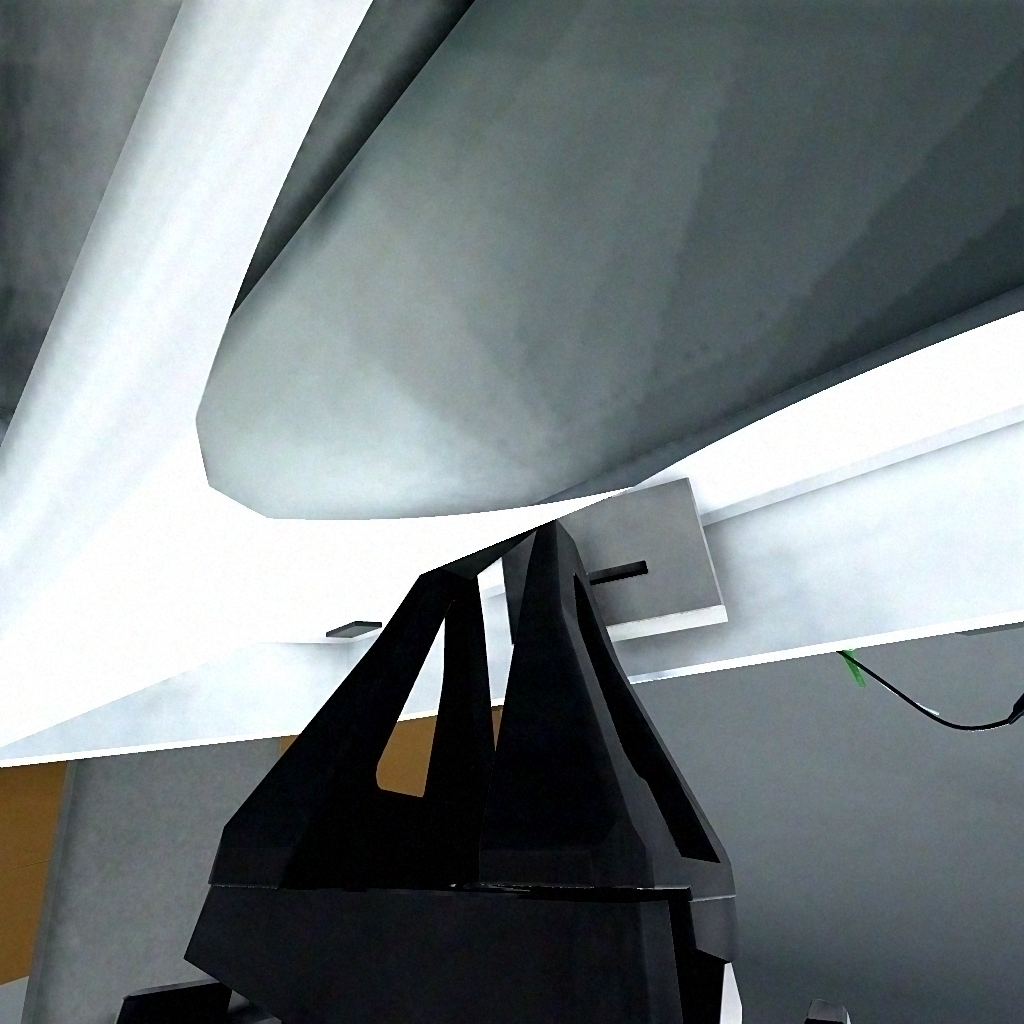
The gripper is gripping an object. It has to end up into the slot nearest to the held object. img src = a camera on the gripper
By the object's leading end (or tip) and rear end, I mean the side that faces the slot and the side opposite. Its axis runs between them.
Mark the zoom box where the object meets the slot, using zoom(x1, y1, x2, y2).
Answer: zoom(380, 420, 710, 750)
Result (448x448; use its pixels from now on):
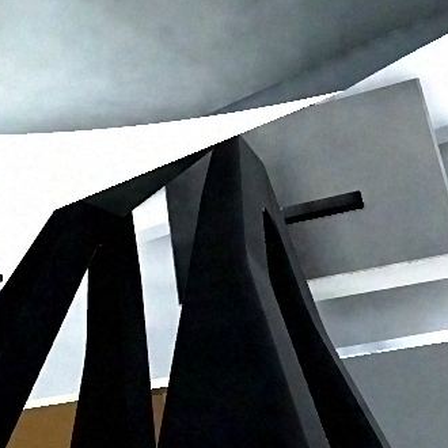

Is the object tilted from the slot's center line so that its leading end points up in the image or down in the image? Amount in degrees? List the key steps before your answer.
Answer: Leading end at x=174, y=171
10 mm back along its center line: x=150, y=157
If it were straight, that would be at x=153, y=158
The difference has a component of 1.5 px up in the image
At about 5.19 px/mm, that's 1.5 / 5.19 = 0.3 mm
Its rear end leans asin(0.3 / 10) = 2° that way, so its leading end points down in the image
Answer: Down, 2°

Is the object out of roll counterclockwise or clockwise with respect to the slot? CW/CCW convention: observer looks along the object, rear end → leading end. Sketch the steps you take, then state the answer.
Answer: Across its leading end, its midline runs from x=120, y=212 to x=230, y=129
Matched to the slot, that would run from x=114, y=188 to x=240, y=153
So it's rolled about 23° counterclockwise
Answer: Counterclockwise

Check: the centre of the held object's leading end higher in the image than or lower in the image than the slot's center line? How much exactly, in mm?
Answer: Higher, 8.1 mm

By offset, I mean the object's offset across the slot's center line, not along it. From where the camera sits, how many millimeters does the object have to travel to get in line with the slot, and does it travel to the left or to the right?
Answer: 19.7 mm, to the right

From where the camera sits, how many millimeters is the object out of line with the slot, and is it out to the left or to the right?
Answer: 19.7 mm, to the left
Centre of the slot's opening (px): x=289, y=215
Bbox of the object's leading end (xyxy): [118, 124, 234, 218]
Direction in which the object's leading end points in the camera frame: [0.45, 0.32, 0.84]
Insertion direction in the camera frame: [0.39, 0.30, 0.87]

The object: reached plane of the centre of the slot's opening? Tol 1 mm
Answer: No
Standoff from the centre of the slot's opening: 11.4 mm
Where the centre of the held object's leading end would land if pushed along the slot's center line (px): x=196, y=184
